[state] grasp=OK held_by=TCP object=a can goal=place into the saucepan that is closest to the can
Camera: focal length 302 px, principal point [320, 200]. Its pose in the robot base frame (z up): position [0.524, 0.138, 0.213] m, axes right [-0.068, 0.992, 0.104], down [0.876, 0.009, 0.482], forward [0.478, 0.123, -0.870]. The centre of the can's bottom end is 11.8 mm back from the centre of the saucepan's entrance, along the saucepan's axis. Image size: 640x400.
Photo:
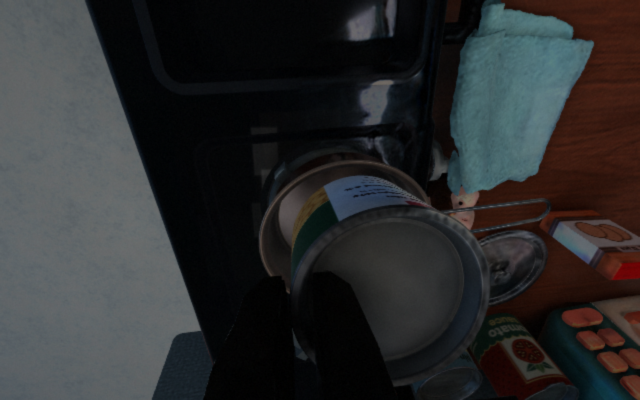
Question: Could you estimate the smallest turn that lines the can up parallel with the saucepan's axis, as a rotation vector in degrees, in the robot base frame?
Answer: [-2, 14, 0]
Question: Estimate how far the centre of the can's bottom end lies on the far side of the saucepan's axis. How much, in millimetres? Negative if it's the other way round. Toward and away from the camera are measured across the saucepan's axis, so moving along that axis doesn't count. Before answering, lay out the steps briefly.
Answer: Leading end at [358, 239], saucepan at [348, 242]
Gap along the axis ≈ 11.8 mm
Pushed straight in, it lands at [353, 226]
Its miss has a component of 13.5 px to the near side
Scale that way ≈ 1.48 px/mm
Offset = 13.5 / 1.48 = 9.1 mm
Answer: -9.1
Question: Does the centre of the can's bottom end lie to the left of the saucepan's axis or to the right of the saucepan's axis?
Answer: Right
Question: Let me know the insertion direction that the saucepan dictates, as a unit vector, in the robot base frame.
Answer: [0.00, 0.00, -1.00]
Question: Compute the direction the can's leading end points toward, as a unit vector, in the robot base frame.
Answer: [0.25, 0.03, -0.97]
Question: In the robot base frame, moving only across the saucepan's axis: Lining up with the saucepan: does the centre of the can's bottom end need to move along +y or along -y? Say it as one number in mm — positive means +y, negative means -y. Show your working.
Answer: Move right ≈ -5.4 mm, along [-0.37, 0.93, 0.00]
Move to the far side ≈ 9.1 mm, along [0.93, 0.37, 0.00]
y: -5.4 × 0.93 + 9.1 × 0.37 = -1.7 mm
Answer: -1.7
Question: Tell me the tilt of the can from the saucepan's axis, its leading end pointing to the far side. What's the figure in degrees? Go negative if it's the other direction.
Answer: 14
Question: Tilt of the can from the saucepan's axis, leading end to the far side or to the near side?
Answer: Far side
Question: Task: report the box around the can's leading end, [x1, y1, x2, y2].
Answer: [291, 175, 421, 298]
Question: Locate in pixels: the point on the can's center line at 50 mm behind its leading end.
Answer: [388, 295]
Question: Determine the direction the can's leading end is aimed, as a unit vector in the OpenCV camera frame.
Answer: [-0.08, -0.25, 0.96]
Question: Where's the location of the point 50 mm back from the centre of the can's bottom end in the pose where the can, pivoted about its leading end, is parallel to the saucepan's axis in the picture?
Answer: [387, 323]
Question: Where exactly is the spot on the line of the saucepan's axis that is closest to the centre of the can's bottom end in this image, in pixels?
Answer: [352, 256]
